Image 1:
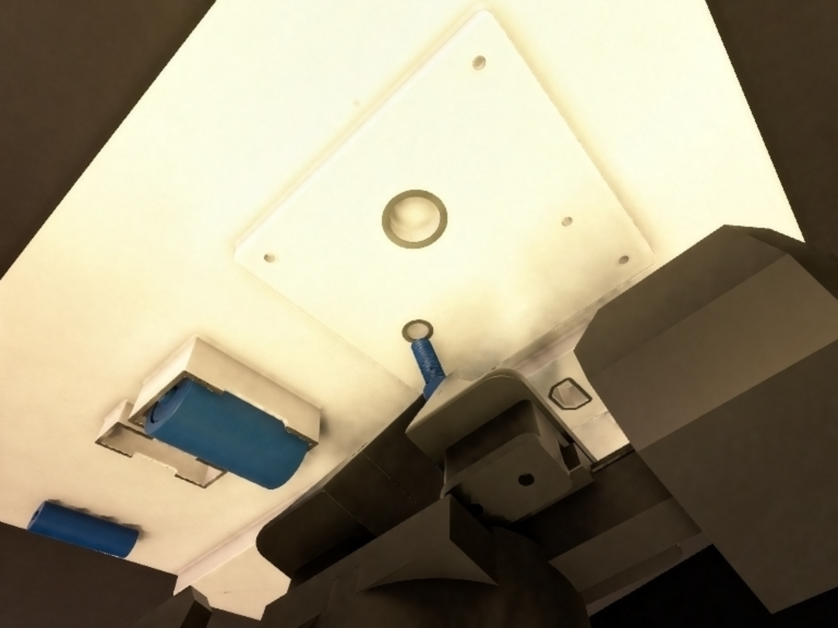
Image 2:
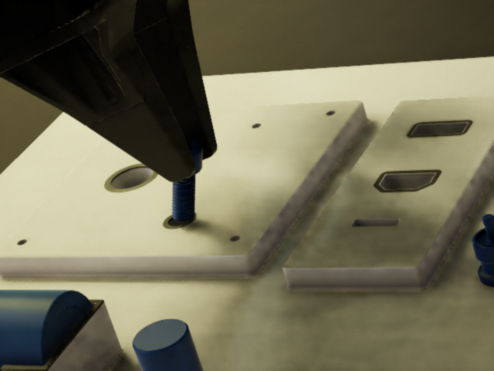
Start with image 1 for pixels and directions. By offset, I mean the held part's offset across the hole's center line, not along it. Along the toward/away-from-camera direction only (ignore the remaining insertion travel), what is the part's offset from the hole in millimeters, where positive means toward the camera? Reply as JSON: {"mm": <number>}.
{"mm": -4}

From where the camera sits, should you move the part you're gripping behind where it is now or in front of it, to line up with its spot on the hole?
In front

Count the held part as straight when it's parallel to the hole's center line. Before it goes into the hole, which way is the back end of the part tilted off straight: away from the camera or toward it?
The back end is tilted 13.2° away from the camera.

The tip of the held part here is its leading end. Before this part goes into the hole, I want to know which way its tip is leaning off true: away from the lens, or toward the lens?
Toward the lens

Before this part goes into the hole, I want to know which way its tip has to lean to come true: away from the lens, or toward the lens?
Away from the lens

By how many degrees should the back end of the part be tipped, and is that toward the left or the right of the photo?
12.7°, toward the left.

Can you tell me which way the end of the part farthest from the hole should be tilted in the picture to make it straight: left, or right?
Left
